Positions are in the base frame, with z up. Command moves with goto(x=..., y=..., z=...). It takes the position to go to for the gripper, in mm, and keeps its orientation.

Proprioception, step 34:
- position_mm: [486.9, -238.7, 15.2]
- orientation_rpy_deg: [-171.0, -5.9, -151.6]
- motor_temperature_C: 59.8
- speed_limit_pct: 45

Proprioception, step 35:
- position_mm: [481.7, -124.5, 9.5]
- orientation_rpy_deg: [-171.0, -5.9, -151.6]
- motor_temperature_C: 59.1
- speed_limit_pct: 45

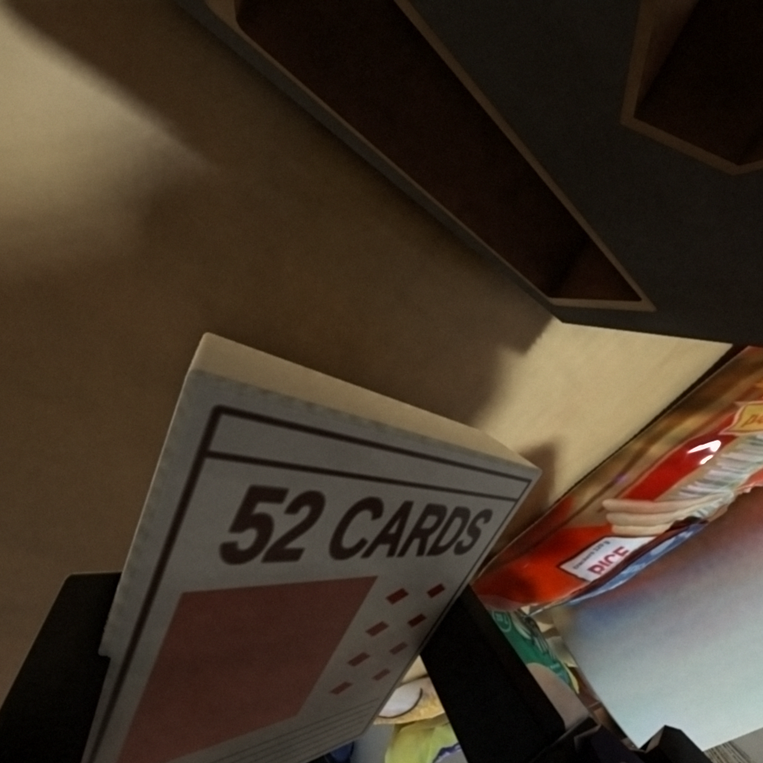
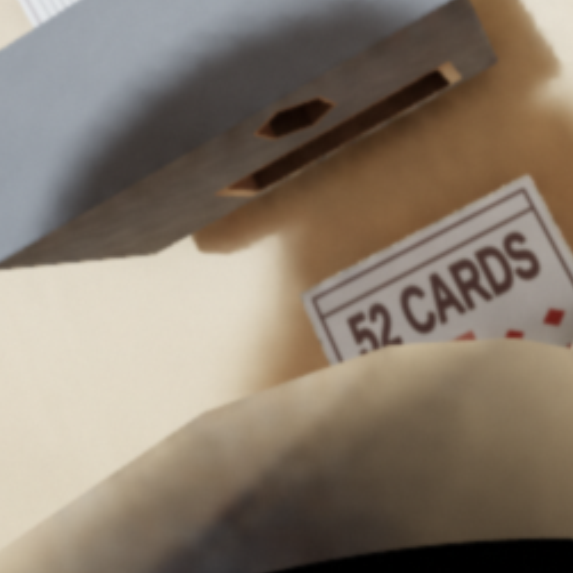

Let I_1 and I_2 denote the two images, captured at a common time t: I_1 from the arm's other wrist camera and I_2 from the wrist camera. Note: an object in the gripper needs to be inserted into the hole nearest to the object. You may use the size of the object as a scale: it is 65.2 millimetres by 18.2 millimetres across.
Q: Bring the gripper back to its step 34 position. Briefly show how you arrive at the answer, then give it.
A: Now at [481.7, -124.5, 9.5]
Move by [5.2, -114.2, 5.7]
x: 481.7 + 5.2 = 486.9
y: -124.5 - 114.2 = -238.7
z: 9.5 + 5.7 = 15.2
Answer: goto(x=486.9, y=-238.7, z=15.2)
